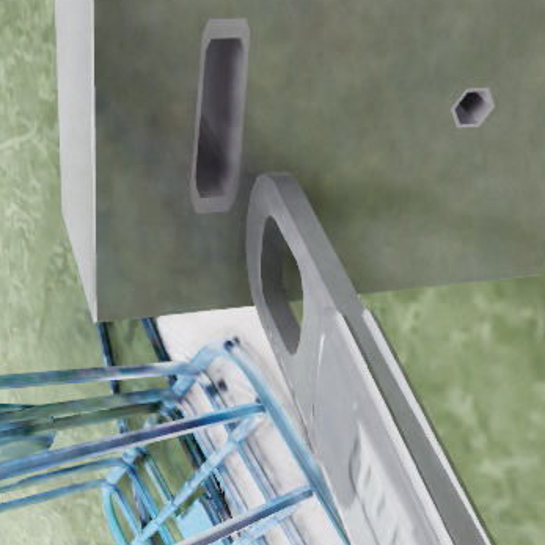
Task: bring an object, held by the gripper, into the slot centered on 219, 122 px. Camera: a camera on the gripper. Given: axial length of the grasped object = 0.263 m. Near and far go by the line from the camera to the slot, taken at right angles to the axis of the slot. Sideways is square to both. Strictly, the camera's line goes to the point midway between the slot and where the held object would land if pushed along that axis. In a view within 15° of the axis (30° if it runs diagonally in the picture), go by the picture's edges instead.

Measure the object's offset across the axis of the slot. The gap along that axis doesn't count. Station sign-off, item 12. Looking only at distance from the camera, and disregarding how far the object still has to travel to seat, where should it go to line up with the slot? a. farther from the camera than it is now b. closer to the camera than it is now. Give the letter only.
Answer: b
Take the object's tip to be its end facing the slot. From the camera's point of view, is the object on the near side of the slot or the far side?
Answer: The far side.
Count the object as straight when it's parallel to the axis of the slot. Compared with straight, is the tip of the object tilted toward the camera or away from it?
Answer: The tip is tilted 2.2° away from the camera.
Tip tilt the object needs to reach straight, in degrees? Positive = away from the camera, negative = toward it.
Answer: -2.2°
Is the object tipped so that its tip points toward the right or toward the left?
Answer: Its tip points toward the right.
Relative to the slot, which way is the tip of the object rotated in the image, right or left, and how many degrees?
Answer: Right, 2.0 degrees
